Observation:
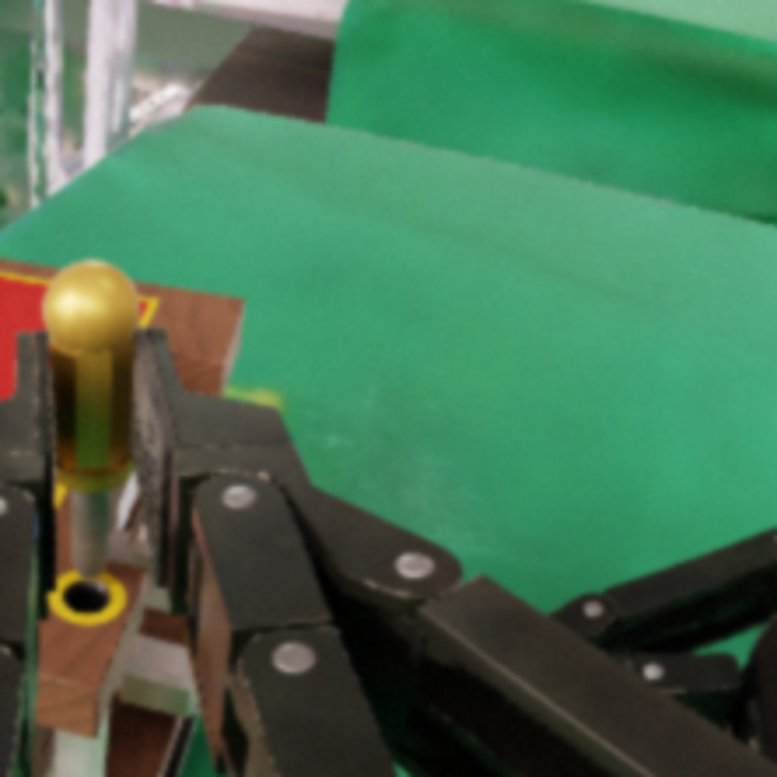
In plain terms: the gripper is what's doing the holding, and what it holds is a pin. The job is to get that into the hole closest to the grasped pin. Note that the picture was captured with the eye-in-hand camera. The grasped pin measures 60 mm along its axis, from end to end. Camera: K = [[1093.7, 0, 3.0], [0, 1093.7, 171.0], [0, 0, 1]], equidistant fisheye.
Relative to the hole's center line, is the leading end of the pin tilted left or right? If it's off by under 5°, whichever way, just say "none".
none

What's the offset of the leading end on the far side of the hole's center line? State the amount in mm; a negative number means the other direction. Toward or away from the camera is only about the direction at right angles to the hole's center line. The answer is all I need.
4.2

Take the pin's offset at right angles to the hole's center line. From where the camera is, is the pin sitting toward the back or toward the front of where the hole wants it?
back

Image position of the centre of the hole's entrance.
(86, 596)

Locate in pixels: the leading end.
(89, 571)

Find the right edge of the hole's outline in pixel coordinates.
(108, 597)

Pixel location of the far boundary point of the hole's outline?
(87, 581)

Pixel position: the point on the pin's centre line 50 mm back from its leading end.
(91, 326)

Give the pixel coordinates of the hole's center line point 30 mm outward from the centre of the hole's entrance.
(92, 463)

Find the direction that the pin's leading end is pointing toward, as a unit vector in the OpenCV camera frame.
[0.04, 0.91, 0.41]

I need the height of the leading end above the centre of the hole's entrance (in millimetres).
1.9 mm

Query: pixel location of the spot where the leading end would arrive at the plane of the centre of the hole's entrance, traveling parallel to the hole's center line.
(89, 579)
